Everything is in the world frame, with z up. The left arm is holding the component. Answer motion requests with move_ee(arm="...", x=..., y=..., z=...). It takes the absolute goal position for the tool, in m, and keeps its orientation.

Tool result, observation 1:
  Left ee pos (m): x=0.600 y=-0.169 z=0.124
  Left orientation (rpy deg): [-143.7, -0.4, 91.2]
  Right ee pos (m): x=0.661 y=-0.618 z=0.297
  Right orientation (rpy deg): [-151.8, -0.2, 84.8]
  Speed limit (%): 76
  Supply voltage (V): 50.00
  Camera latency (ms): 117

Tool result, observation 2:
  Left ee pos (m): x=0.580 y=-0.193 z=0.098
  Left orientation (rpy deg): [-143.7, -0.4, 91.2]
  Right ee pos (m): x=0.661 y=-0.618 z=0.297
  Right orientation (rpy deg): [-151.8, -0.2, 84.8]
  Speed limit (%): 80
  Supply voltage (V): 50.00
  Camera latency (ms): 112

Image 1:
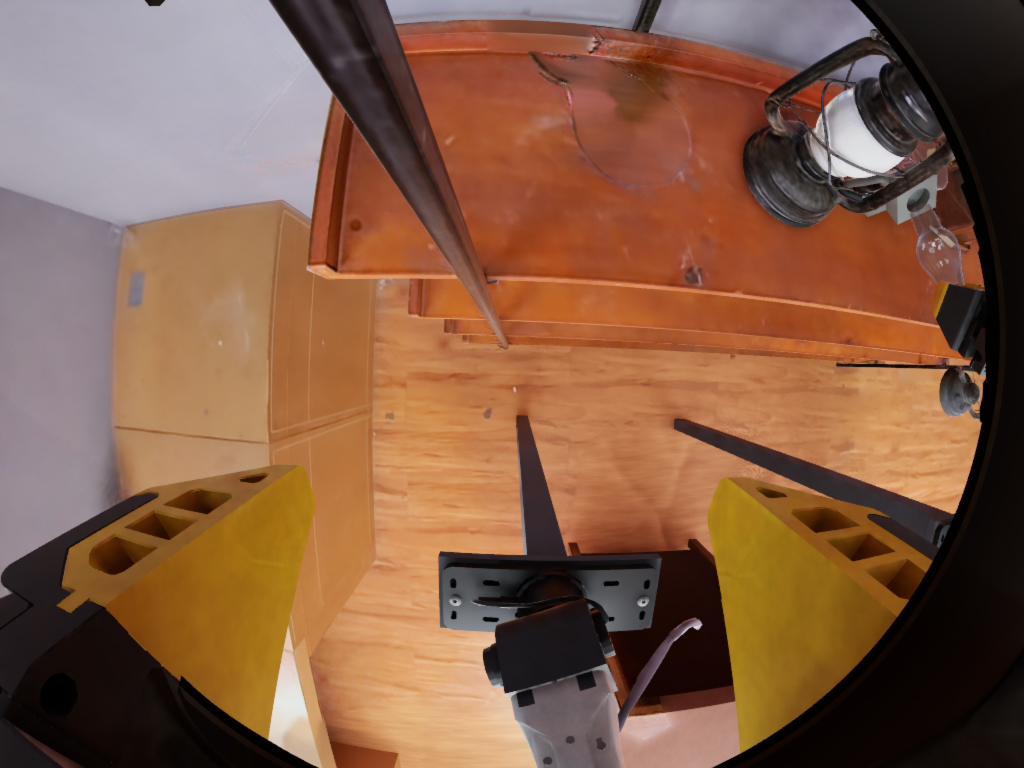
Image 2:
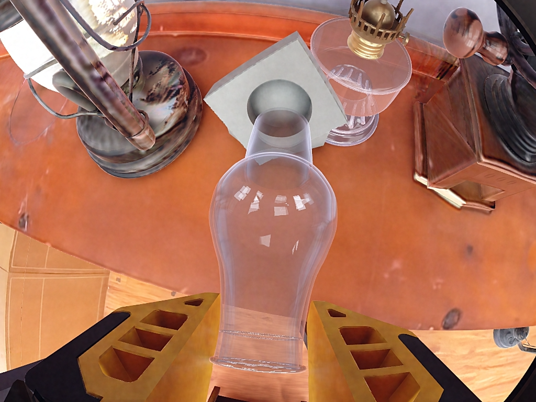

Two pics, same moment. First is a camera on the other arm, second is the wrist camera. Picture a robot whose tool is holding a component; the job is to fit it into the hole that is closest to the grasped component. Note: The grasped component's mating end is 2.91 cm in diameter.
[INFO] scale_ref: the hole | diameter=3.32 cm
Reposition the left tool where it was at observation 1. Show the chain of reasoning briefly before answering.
Now at x=0.580 y=-0.193 z=0.098
Move by x=0.020 y=0.024 z=0.026
x: 0.580 + 0.020 = 0.600
y: -0.193 + 0.024 = -0.169
z: 0.098 + 0.026 = 0.124
Answer: move_ee(arm="left", x=0.600, y=-0.169, z=0.124)
